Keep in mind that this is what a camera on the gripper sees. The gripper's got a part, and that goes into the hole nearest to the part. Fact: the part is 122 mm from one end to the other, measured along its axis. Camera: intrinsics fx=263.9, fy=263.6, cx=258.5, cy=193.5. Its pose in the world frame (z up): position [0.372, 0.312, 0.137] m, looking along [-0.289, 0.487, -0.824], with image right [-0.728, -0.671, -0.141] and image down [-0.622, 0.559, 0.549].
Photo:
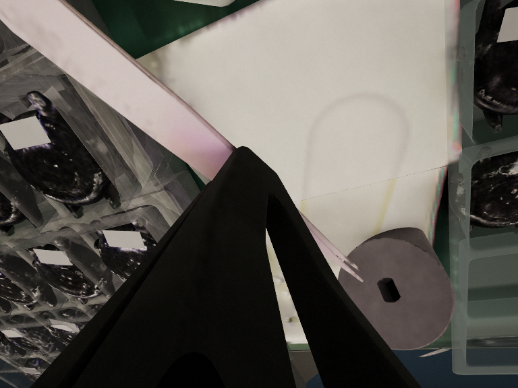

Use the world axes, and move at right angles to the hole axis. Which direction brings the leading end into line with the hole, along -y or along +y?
-y
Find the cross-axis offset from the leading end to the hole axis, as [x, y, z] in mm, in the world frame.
[-4.4, -3.8, 5.7]
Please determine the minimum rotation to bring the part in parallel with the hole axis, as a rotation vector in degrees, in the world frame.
[-1, -21, -3]
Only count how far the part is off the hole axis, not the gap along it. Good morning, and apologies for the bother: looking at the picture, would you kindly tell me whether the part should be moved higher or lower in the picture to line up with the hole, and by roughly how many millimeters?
Lower, by 5.4 mm
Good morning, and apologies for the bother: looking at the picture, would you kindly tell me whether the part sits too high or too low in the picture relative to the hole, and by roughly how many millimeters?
Too high, by 5.4 mm
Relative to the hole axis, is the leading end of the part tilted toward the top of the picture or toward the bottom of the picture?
down
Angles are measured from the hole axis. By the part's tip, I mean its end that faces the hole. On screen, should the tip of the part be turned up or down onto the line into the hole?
up
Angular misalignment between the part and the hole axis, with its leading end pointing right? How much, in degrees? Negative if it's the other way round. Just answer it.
9.2
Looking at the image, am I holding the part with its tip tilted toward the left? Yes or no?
No
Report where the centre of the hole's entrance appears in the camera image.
(388, 290)
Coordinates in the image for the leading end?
(360, 275)
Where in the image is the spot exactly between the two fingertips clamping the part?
(242, 178)
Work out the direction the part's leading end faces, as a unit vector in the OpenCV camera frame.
[0.68, 0.54, 0.50]
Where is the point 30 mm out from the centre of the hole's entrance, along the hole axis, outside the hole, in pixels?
(369, 288)
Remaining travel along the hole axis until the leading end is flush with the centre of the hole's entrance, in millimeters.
Can't tell exactly from nearly end-on: about 6 to 20 mm. A side view would settle it.
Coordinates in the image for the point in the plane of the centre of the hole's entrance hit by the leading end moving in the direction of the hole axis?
(371, 277)
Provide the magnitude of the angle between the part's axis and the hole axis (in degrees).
21.2°
